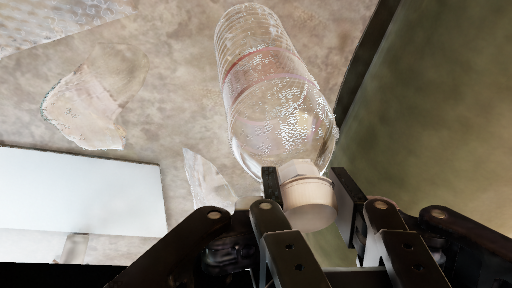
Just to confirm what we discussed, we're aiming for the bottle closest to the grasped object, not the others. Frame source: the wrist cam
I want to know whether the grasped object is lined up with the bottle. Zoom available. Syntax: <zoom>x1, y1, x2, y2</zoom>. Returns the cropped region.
<zoom>240, 130, 360, 250</zoom>
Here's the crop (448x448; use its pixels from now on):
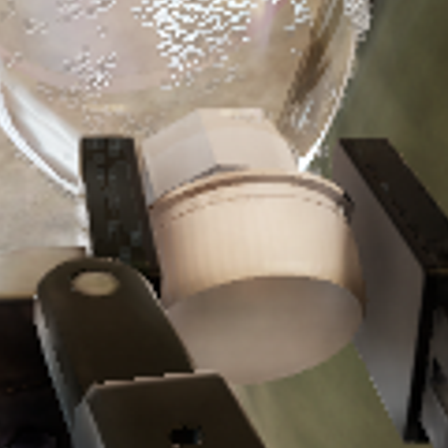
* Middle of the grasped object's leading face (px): x=237, y=237
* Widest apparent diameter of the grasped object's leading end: 240 px
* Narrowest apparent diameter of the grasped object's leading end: 127 px
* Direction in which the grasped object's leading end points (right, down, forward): [-0.09, -0.74, 0.66]
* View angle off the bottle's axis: 51.1°
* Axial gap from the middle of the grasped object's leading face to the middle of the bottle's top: 11.2 mm
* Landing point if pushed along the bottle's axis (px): x=215, y=174
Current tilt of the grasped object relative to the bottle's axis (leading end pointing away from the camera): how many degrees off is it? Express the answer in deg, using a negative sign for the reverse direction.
-6.0
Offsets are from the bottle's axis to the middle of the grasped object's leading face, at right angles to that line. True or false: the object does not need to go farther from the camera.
False
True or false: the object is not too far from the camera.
True
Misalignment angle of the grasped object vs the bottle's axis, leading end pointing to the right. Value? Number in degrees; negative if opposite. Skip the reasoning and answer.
5.5
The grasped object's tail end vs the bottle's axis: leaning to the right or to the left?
Left
